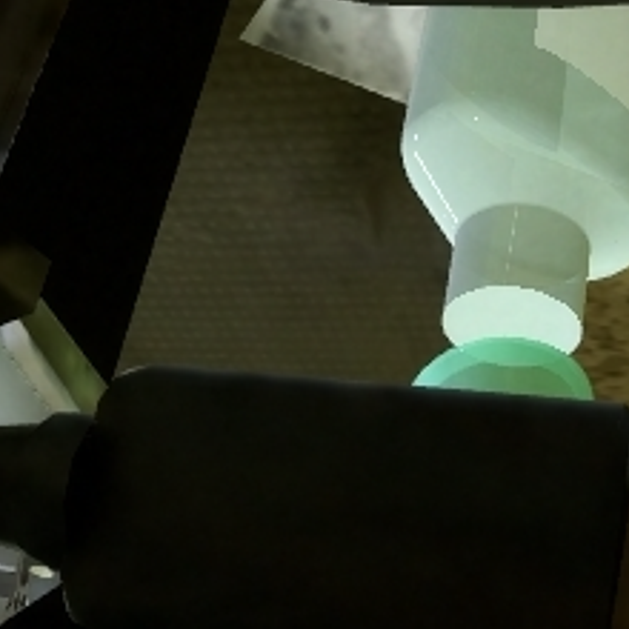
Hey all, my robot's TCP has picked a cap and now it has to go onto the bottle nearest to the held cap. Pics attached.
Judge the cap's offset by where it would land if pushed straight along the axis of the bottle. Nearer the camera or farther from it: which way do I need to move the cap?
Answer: Farther from it.
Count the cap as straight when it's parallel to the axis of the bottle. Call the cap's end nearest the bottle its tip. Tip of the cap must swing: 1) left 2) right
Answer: 2
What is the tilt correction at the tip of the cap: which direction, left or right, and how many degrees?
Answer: Right, 10°
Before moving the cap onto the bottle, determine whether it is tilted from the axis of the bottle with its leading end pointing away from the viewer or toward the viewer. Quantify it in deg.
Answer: away, 16°
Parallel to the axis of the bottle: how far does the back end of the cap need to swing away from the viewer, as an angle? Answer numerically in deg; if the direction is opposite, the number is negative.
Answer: 16
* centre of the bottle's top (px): [511, 328]
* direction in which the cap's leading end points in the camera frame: [0.03, -0.69, 0.73]
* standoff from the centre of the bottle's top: 13.1 mm
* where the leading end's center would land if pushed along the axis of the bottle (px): [510, 318]
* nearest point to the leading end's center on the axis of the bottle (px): [499, 415]
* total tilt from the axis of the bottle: 19°
